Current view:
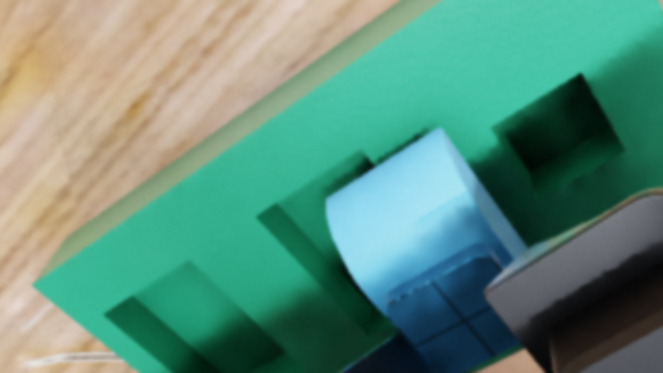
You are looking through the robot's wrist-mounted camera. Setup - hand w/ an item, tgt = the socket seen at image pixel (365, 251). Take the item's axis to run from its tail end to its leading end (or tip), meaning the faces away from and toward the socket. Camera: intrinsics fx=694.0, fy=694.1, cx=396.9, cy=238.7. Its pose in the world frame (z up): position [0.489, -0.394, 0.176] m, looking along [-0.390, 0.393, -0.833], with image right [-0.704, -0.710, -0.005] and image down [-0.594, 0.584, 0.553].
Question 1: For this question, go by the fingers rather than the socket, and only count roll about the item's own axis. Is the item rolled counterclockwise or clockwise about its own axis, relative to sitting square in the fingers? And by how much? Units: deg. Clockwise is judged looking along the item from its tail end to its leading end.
Clockwise, 5 degrees
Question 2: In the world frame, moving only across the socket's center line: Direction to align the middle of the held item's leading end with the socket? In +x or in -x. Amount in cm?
+x, 0.4 cm
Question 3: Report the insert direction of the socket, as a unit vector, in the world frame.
[0.00, 0.00, -1.00]
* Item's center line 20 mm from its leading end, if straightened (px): (442, 286)
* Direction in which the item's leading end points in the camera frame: [-0.01, -0.55, 0.83]
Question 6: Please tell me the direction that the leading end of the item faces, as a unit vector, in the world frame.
[0.01, 0.01, -1.00]
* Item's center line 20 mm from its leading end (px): (444, 286)
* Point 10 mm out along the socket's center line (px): (363, 274)
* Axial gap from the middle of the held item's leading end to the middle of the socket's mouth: 1.1 cm
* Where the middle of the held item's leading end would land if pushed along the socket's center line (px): (436, 211)
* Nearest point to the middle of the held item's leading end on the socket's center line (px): (363, 277)
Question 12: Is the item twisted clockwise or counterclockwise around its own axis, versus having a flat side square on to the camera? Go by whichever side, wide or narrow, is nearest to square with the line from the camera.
Counterclockwise
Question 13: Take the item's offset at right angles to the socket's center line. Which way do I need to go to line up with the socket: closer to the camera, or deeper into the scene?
Deeper into the scene.
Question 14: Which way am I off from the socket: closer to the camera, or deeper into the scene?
Closer to the camera.
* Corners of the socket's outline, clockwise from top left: (255, 216), (360, 148), (469, 284), (369, 337)
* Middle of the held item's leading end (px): (438, 235)
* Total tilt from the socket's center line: 1 degree
